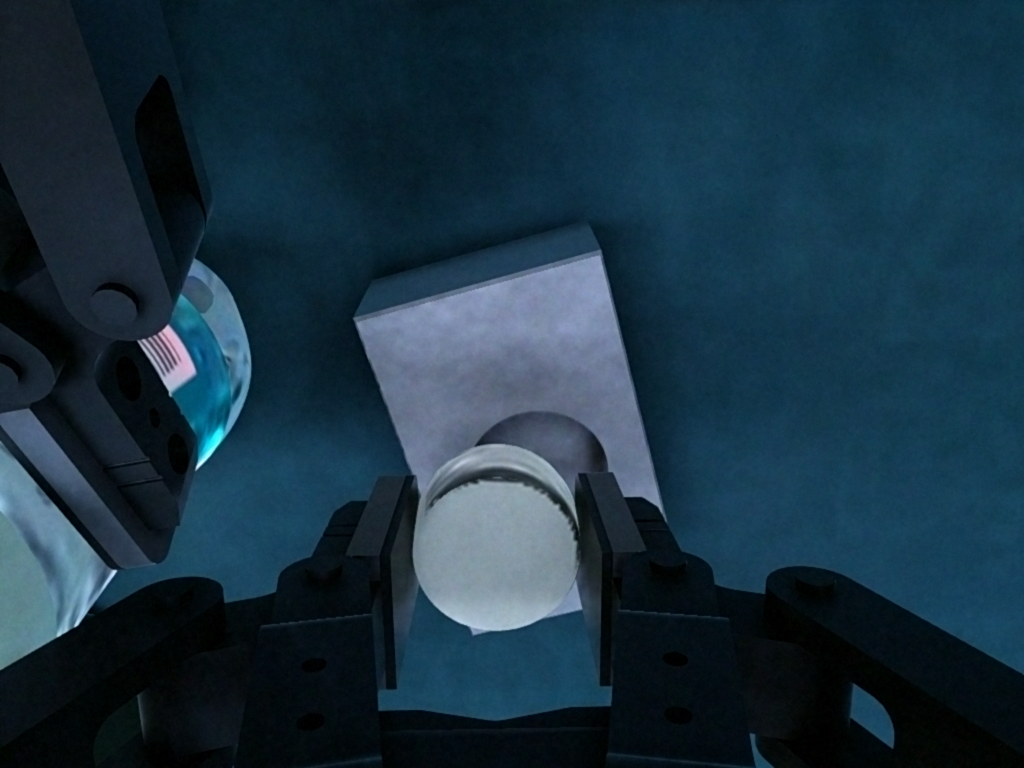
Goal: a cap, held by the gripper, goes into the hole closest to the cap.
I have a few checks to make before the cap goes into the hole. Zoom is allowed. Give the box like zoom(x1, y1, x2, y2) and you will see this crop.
zoom(300, 290, 660, 650)
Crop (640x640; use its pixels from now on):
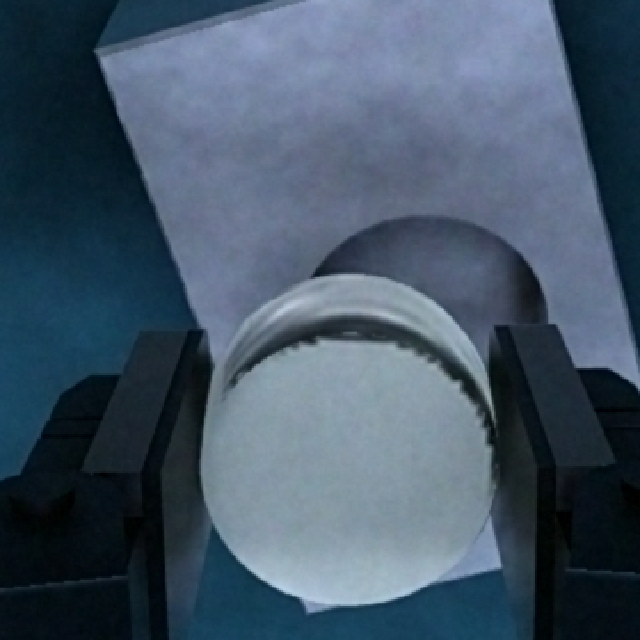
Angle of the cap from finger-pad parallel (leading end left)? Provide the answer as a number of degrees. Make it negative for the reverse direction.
0
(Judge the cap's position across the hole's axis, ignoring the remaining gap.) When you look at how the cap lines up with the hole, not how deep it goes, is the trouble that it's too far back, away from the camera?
No
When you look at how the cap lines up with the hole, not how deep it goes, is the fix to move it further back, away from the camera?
Yes
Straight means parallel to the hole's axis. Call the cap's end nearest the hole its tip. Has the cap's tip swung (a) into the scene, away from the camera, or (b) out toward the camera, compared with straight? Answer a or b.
a
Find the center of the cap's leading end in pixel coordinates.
(349, 400)
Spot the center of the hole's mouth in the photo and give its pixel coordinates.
(423, 328)
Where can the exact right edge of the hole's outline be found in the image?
(548, 323)
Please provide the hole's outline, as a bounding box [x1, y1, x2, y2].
[297, 215, 548, 435]
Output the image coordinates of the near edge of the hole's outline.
(419, 215)
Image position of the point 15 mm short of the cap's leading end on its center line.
(350, 457)
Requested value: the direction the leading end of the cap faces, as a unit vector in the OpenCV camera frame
[-0.02, -0.23, 0.97]
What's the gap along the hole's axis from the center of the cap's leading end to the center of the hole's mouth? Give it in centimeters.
2.99 cm
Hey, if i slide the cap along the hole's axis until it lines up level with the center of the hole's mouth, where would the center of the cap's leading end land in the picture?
(350, 278)
